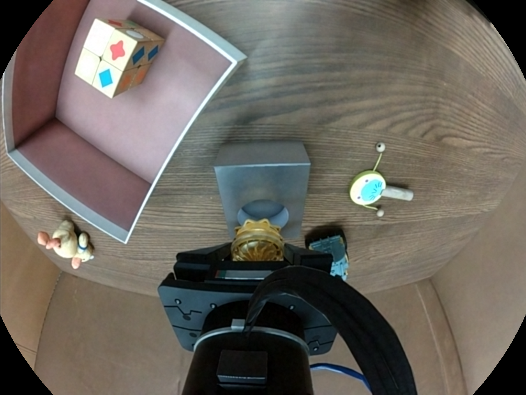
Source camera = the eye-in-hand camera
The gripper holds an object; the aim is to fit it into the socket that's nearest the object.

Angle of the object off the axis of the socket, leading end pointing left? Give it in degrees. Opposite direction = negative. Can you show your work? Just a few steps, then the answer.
Leading end at (258, 236)
30 mm back along its center line: (257, 260)
If it were straight, that would be at (257, 261)
The difference has a component of 0.1 px left
At about 1.09 px/mm, that's 0.1 / 1.09 = 0.1 mm
Its tail end leans asin(0.1 / 30) = 0° that way
Answer: 0
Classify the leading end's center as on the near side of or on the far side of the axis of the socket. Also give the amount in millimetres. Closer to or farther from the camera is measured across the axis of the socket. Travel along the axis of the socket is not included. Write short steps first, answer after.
Leading end at (258, 236), socket at (263, 218)
Gap along the axis ≈ 16.0 mm
Pushed straight in, it lands at (258, 224)
Its miss has a component of 6.0 px to the far side
Scale that way ≈ 0.62 px/mm
Offset = 6.0 / 0.62 = 9.7 mm
Answer: far side, 9.7 mm
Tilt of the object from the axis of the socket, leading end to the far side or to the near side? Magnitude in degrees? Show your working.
Leading end at (258, 236)
30 mm back along its center line: (257, 260)
If it were straight, that would be at (257, 261)
The difference has a component of 1.4 px to the near side
At about 0.53 px/mm, that's 1.4 / 0.53 = 2.6 mm
Its tail end leans asin(2.6 / 30) = 5° that way, so its leading end points to the far side
Answer: far side, 5°
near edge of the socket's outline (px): (263, 199)
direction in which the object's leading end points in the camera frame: [-0.01, -0.60, 0.80]
